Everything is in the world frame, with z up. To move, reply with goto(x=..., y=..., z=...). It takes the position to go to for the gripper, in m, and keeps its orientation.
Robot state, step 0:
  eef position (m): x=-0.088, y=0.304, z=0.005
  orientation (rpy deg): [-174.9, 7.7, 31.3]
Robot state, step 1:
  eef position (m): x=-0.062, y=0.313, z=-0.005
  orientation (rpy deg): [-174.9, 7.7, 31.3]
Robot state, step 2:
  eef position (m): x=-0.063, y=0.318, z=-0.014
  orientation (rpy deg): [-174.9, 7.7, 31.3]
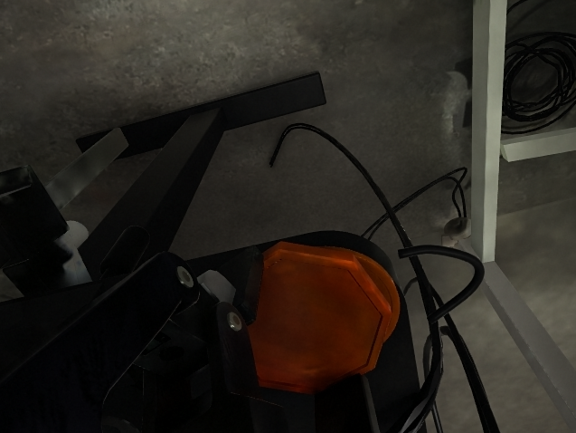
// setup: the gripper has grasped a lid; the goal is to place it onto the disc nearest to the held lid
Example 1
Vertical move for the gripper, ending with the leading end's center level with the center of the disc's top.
goto(x=-0.063, y=0.318, z=-0.022)
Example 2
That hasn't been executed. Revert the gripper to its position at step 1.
goto(x=-0.062, y=0.313, z=-0.005)
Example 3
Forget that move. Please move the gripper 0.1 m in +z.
goto(x=-0.063, y=0.318, z=0.086)
